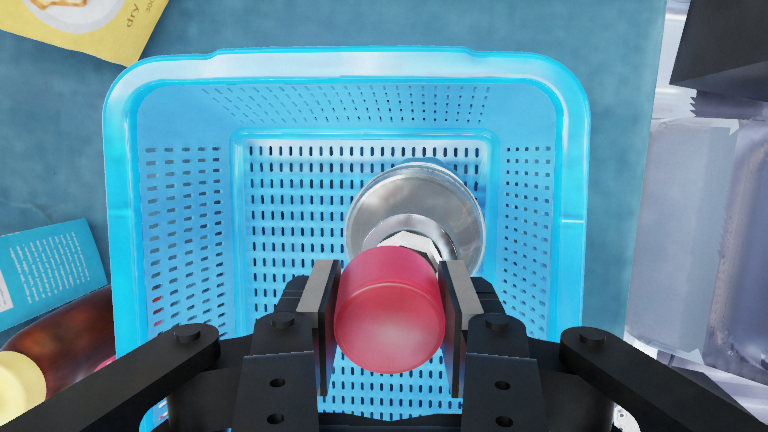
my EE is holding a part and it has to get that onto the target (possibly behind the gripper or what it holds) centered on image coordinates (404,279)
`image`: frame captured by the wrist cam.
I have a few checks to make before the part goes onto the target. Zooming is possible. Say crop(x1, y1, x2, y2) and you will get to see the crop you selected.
crop(300, 210, 490, 400)
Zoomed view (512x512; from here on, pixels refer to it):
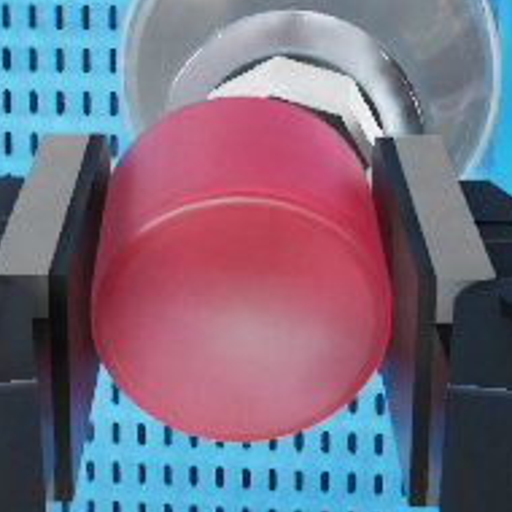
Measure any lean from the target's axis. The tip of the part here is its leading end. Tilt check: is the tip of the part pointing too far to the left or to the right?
left
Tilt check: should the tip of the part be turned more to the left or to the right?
right
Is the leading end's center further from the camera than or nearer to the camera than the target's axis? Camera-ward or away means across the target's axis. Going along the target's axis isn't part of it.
Further
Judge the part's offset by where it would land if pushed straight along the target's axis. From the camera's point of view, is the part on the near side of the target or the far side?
The far side.
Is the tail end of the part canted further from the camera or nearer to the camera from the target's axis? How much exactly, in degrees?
12° further
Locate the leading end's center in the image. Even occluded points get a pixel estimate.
(238,218)
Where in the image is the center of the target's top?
(280,188)
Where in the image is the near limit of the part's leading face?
(274,99)
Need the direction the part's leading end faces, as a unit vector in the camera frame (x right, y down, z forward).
[-0.01, -0.37, 0.93]
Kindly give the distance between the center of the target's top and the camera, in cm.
16.6 cm
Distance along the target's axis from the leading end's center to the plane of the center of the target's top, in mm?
Hard to tell when looking along the axis: probably 0 to 15 mm. A look from the side would settle it.
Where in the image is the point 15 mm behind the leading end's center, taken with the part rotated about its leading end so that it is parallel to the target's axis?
(225,258)
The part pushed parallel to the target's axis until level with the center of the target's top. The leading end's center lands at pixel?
(241,207)
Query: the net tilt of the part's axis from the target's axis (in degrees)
15
